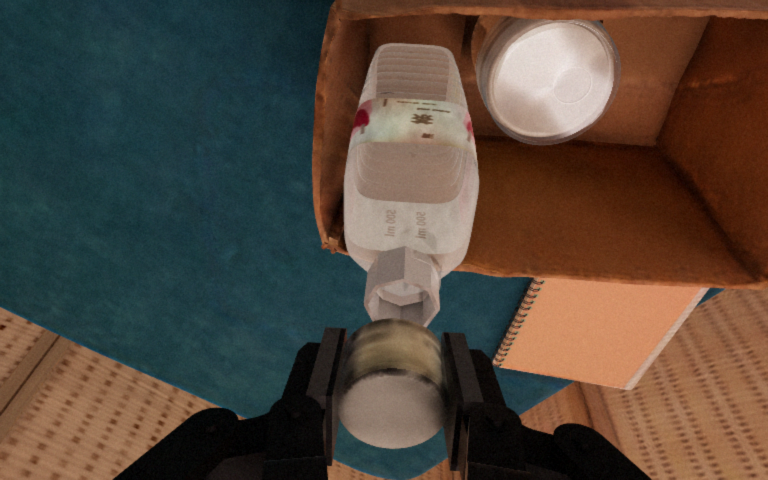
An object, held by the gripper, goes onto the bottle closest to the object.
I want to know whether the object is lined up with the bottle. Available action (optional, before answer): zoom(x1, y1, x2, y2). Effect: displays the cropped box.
zoom(270, 230, 520, 480)
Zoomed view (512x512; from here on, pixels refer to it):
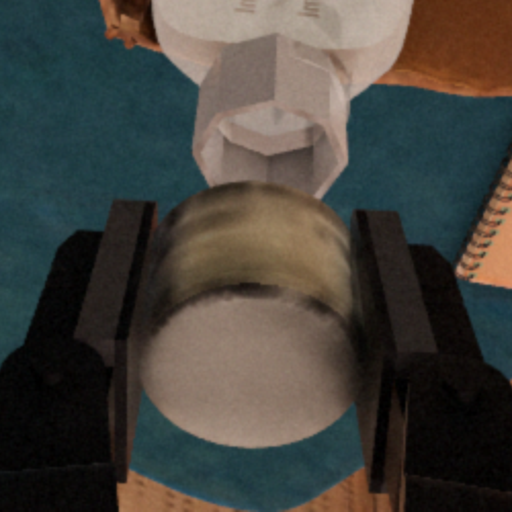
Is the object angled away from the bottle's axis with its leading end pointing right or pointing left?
Left
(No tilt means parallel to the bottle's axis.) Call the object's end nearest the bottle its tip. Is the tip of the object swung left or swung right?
It's swung left.
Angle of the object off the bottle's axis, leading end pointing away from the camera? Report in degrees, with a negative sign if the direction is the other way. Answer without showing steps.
10
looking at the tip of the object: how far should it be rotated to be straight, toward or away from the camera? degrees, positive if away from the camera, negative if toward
-10°
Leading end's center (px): [252, 266]
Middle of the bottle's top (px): [269, 158]
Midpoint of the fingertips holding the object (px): [252, 279]
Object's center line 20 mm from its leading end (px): [252, 365]
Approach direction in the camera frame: [0.05, -0.60, 0.80]
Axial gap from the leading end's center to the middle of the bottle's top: 23 mm
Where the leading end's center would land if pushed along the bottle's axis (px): [257, 160]
